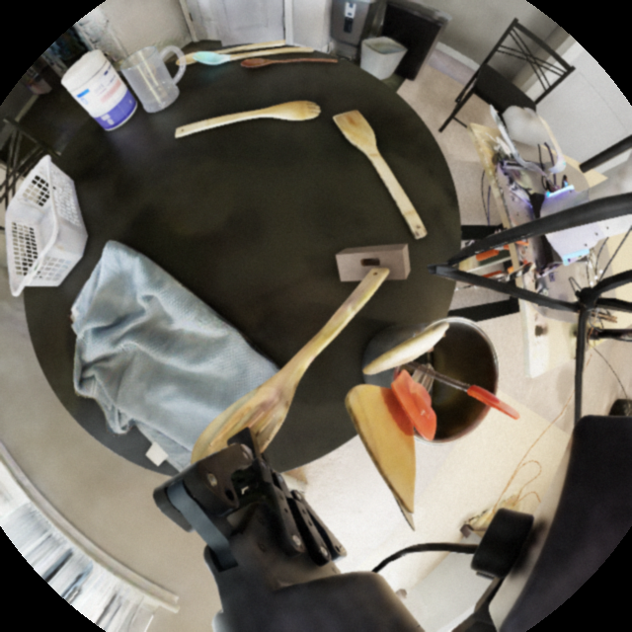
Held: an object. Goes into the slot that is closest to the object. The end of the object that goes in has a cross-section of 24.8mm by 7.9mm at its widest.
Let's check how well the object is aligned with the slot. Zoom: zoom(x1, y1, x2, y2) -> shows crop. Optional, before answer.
zoom(330, 220, 430, 320)
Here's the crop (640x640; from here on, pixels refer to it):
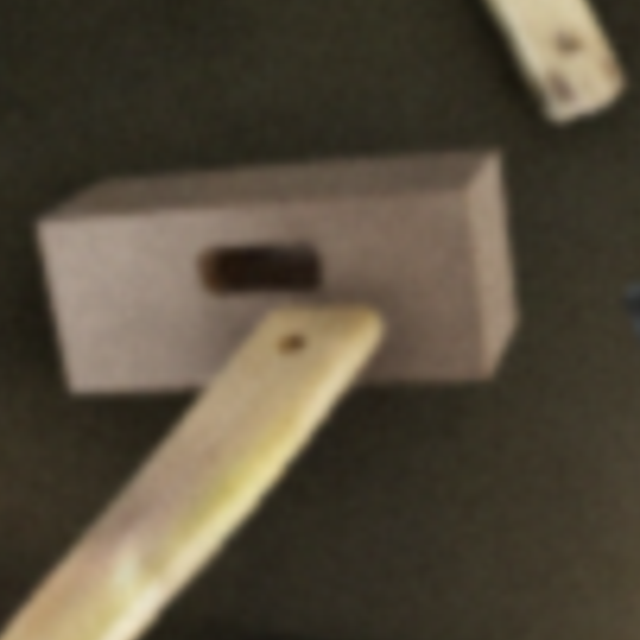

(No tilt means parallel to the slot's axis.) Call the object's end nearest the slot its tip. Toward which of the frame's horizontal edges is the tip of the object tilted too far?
Toward the top edge

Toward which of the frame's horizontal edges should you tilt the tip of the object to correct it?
Toward the bottom edge

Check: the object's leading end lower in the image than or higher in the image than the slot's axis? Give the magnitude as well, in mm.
Lower, 6 mm

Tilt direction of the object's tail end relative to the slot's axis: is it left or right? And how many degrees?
Left, 8 degrees

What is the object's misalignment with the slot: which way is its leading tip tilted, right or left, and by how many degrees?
Right, 8 degrees

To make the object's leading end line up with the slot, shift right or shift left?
Left

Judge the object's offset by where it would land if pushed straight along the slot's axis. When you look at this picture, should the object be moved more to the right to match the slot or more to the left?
left

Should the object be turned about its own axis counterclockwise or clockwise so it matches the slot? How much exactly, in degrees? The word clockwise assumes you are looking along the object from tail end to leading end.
Clockwise, 1 degree

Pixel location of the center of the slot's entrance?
x=259, y=269

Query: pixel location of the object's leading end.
x=331, y=319

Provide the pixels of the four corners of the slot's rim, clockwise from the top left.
x=194, y=249, x=318, y=241, x=325, y=289, x=202, y=296

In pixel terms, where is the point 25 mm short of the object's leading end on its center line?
x=279, y=379

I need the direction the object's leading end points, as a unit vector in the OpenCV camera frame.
[0.57, -0.58, 0.58]

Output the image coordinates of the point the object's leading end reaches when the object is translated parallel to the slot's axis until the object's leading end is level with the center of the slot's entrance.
x=336, y=313

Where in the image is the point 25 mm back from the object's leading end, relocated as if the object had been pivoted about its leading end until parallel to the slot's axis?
x=297, y=358
